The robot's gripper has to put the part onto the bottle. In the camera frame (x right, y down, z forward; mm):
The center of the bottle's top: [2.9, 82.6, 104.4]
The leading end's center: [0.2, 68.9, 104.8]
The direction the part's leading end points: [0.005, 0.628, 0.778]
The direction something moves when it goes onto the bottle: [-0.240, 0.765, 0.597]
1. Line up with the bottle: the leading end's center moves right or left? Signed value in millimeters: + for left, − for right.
-5.1
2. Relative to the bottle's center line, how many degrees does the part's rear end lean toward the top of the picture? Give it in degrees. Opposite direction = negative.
-13
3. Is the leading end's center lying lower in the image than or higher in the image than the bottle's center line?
Higher
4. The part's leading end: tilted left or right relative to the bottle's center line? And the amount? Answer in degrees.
14 deg right
